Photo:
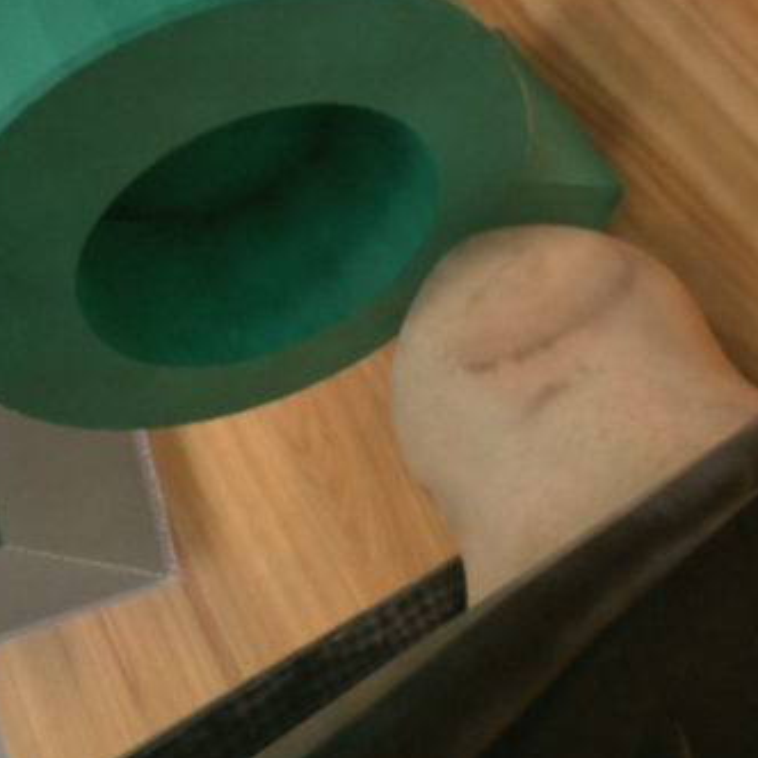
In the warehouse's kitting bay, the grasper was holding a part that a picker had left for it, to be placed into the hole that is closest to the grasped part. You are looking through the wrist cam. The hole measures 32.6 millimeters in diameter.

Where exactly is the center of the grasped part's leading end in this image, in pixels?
[465, 249]
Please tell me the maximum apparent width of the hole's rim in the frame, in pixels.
385
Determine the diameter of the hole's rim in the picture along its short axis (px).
229
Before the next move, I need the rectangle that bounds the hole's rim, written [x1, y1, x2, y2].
[76, 103, 438, 367]
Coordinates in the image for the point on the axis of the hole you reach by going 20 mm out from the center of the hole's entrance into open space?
[376, 431]
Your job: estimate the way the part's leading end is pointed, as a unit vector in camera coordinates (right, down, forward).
[-0.51, -0.79, 0.35]
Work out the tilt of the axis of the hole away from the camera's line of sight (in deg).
54.2
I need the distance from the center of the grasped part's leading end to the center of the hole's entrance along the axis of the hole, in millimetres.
1.4
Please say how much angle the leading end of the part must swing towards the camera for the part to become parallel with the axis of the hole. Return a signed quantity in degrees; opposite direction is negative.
-1.1
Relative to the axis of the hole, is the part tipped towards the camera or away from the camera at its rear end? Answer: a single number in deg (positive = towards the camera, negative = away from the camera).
-1.1
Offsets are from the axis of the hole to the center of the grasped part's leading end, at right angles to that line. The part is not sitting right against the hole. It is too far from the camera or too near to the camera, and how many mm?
Too far from the camera, by 14.7 mm.
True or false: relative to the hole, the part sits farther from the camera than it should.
True
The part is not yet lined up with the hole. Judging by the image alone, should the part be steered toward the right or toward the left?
Toward the left
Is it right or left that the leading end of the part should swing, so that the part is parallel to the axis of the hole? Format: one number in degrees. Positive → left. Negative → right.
1.2
